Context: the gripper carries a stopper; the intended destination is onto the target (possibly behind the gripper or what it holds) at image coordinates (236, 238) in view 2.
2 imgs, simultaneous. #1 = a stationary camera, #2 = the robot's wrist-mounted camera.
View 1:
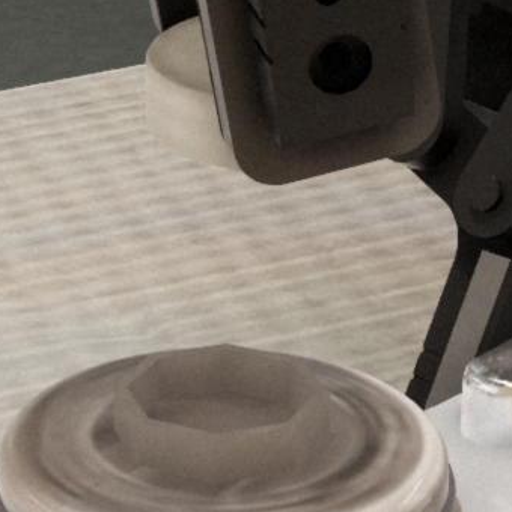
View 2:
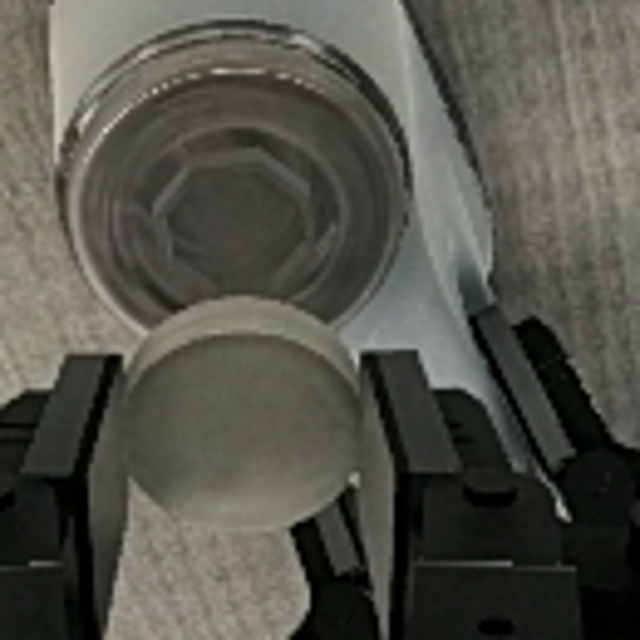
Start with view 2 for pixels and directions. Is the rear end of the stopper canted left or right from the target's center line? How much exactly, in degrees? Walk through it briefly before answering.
Leading end at (242, 402)
10 mm back along its center line: (242, 447)
If it were straight, that would be at (243, 447)
The difference has a component of 1.2 px left
At about 8.37 px/mm, that's 1.2 / 8.37 = 0.1 mm
Its rear end leans asin(0.1 / 10) = 1° that way, so its leading end points right
Final answer: left, 1°
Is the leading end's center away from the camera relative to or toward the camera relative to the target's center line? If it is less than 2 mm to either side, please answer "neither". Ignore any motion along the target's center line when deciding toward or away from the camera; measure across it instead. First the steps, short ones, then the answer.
View 2: leading end at (242, 402), target at (236, 238)
View 1: leading end at (282, 118), target at (220, 389)
Let g be the gap along the axis, d the offset away from view 2's camera, and s the offset to the right in view 2
s ≈ 0.0 mm
In view 2 it looks 20.7 mm out along the axis: 0.44 g + 0.9 d = 20.7
In view 1 it looks 30.3 mm out along the axis: 0.89 g + 0.11 d + 0.44 s = 30.3
Solving: g = 33.2 mm, d = 6.8 mm
Final answer: away
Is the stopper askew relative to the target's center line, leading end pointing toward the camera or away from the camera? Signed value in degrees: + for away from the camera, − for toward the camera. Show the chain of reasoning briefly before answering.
If it were straight, the stopper would be seen about 33° from end-on
It's seen about 33° from end-on
Its rear end leans 33 - 33 = 0°
Final answer: 0
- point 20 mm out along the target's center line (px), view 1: (221, 232)
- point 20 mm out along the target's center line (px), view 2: (238, 304)
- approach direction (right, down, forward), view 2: [-0.02, -0.41, 0.91]
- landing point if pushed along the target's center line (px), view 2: (237, 279)
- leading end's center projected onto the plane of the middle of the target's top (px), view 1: (279, 383)
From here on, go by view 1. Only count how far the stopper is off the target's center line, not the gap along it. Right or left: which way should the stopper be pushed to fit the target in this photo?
It should be pushed to the left.
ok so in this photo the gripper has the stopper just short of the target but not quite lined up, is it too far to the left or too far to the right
too far to the right
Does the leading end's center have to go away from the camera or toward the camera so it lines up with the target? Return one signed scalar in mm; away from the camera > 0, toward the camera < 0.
-1.7
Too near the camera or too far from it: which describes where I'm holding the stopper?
Too far from it.
